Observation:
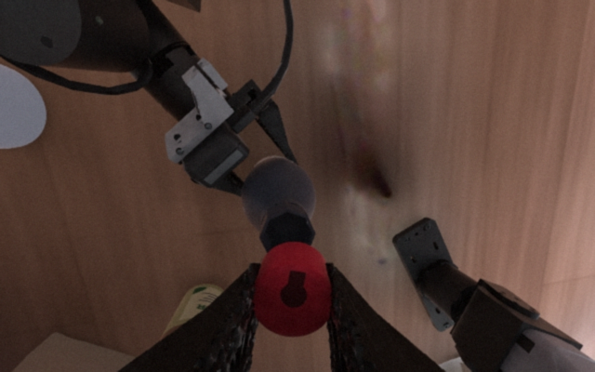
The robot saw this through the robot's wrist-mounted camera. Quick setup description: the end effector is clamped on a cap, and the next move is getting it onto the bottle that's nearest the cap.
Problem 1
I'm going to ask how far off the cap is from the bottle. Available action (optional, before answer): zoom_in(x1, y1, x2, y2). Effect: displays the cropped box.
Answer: zoom_in(200, 190, 370, 360)
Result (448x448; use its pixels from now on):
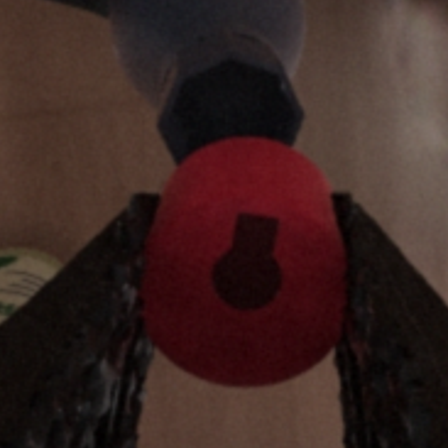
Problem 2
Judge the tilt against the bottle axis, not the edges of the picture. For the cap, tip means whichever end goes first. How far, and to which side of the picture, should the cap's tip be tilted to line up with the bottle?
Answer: 8.9° to the left
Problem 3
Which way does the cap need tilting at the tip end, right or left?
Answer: Left
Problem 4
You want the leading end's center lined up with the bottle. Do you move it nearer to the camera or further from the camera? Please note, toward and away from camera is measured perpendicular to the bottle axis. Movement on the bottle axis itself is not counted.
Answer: nearer
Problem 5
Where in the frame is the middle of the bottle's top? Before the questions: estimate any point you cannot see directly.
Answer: [232, 122]
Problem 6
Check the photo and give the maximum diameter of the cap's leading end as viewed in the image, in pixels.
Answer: 180
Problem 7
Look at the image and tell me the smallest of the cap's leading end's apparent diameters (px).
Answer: 162
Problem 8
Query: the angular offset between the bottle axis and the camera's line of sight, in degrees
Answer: 24.5
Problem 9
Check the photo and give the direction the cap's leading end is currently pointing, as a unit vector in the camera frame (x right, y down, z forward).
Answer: [0.02, -0.19, 0.98]
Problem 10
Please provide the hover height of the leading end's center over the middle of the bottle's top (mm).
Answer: 4.6
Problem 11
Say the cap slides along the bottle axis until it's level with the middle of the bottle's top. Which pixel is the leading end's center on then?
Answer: [244, 204]
